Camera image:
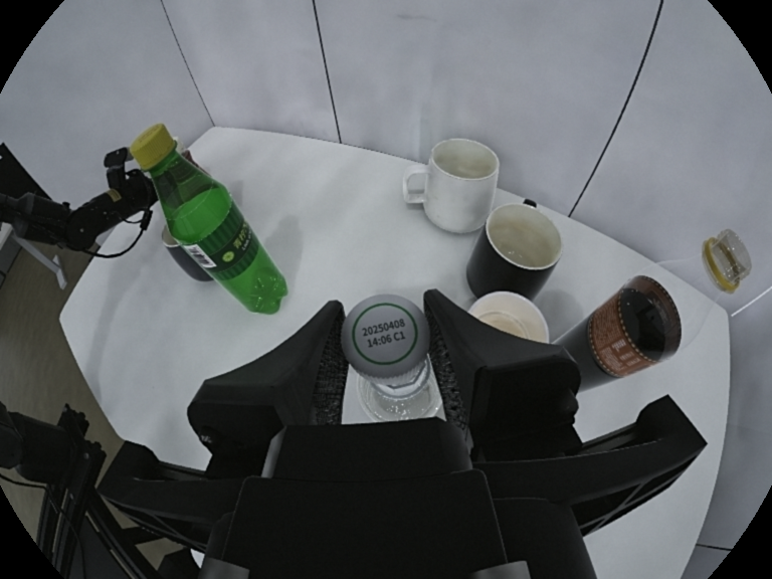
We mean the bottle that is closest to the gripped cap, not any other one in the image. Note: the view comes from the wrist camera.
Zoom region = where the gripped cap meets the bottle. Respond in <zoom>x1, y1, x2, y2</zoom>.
<zoom>340, 290, 470, 420</zoom>
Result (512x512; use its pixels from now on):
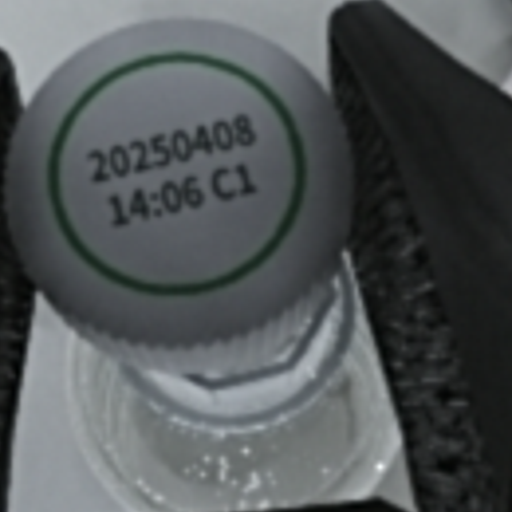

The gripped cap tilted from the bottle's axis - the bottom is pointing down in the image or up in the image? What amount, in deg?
0.1° up

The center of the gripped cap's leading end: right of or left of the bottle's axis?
Left

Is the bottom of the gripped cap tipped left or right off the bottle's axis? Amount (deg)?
0.1° right

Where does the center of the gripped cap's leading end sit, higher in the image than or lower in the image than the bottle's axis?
Higher
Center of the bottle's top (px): (226,281)
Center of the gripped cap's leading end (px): (186,217)
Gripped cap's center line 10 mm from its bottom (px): (179,185)

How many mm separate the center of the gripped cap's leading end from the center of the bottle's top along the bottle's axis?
Can't tell exactly from nearly end-on: roughly 15 to 30 mm. A side view would settle it.
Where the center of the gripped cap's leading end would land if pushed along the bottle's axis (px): (198,272)
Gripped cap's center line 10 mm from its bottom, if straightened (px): (179,185)
